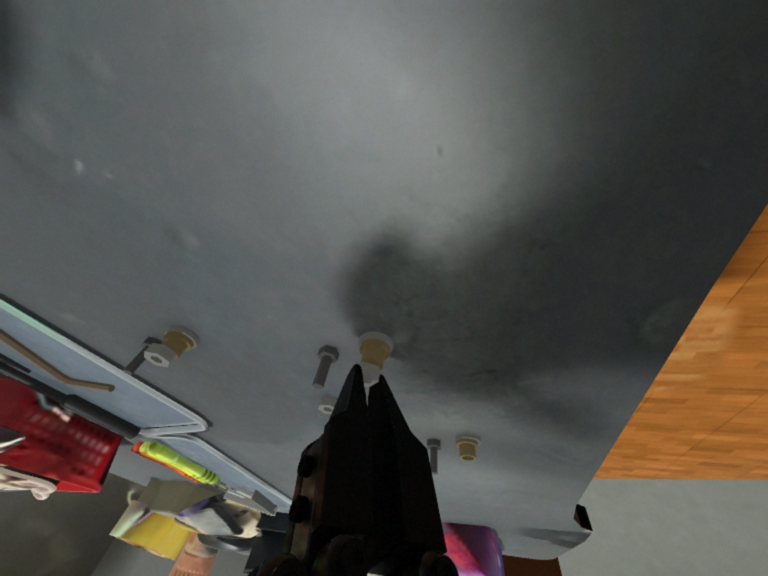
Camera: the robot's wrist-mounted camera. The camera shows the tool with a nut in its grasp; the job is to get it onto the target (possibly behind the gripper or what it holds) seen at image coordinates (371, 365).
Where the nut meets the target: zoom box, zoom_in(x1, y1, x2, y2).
zoom_in(330, 330, 430, 430)
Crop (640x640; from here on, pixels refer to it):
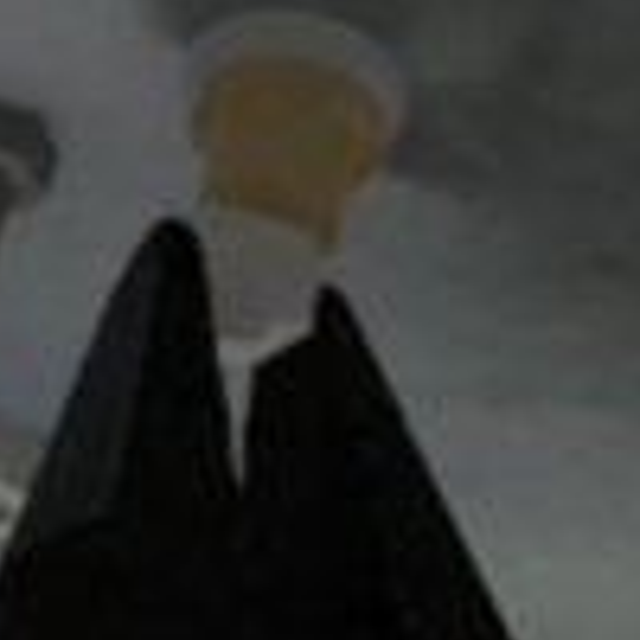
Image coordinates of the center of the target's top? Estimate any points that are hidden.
(267, 225)
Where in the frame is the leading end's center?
(238, 252)
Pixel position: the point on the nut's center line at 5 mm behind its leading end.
(224, 323)
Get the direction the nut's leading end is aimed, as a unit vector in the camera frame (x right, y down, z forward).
[0.14, -0.72, 0.68]
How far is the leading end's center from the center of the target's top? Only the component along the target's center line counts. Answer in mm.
2.5 mm
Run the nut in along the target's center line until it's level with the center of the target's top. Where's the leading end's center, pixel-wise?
(245, 220)
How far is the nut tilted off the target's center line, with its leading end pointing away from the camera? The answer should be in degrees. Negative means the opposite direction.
-6
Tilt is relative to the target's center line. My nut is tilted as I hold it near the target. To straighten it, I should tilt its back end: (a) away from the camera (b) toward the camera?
b
